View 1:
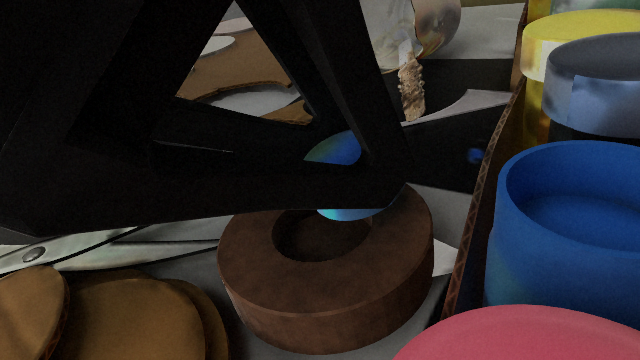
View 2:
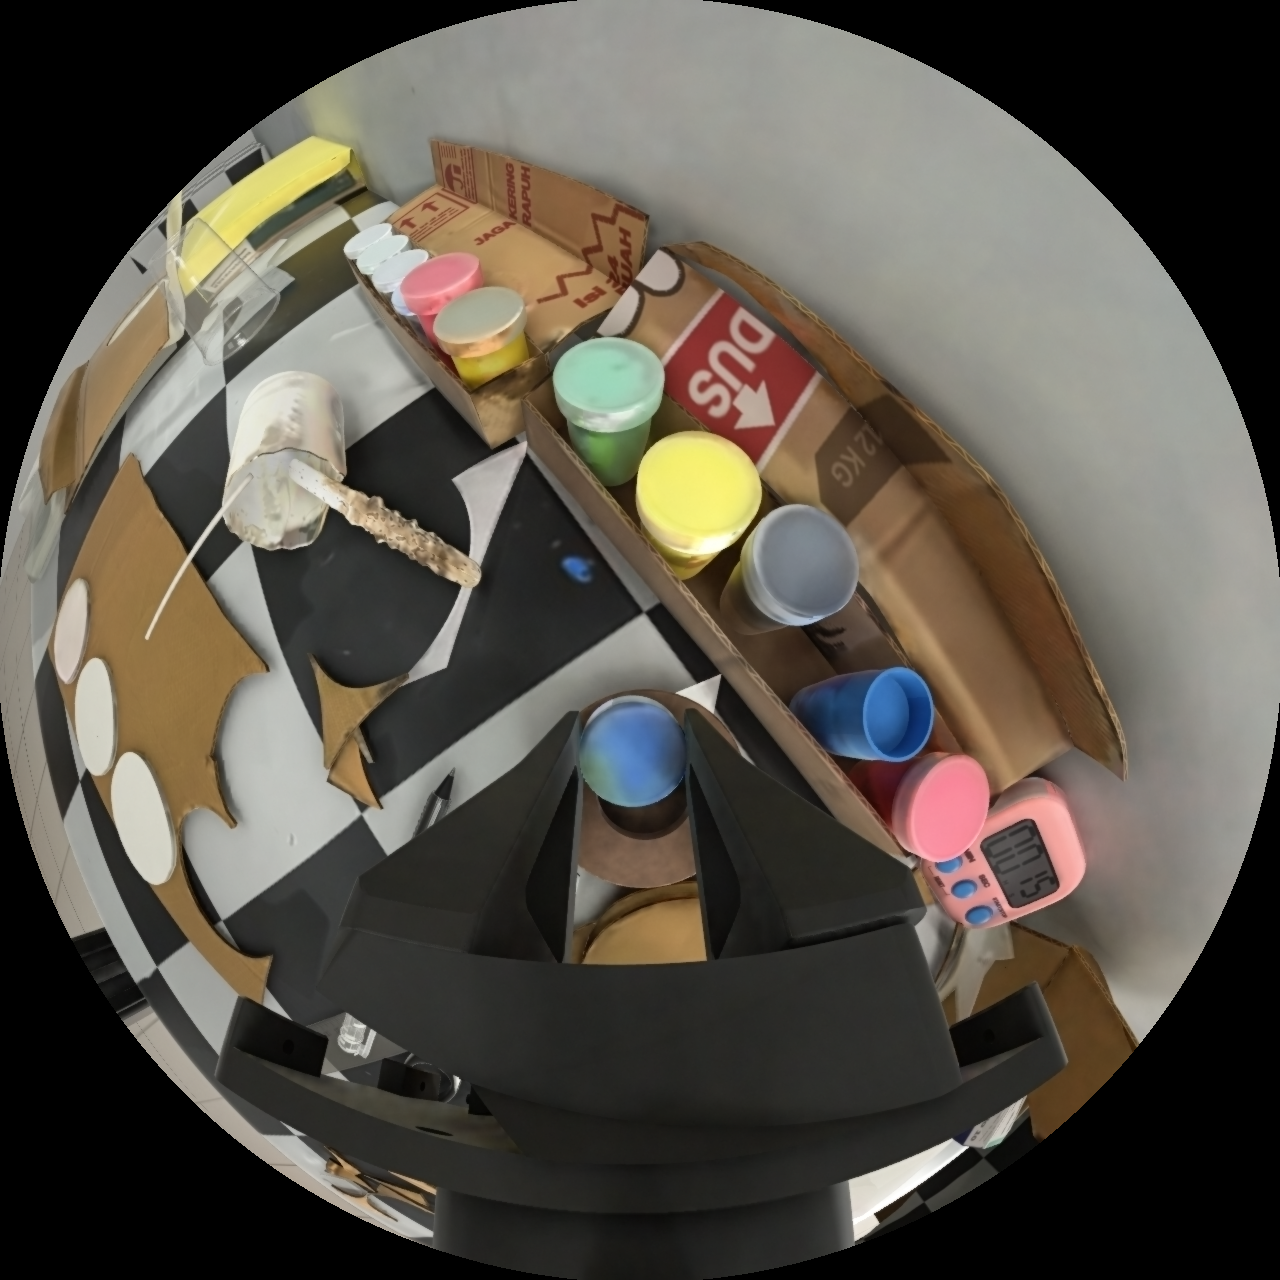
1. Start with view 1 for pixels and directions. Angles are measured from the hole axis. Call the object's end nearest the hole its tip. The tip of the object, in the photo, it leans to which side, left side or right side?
right
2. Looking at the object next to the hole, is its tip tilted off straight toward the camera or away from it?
Its tip is tilted off away from the camera.
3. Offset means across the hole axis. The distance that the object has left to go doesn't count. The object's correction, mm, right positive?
-13 mm
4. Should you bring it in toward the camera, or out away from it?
In toward the camera
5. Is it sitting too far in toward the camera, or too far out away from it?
Too far out away from it
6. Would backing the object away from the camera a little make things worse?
Yes
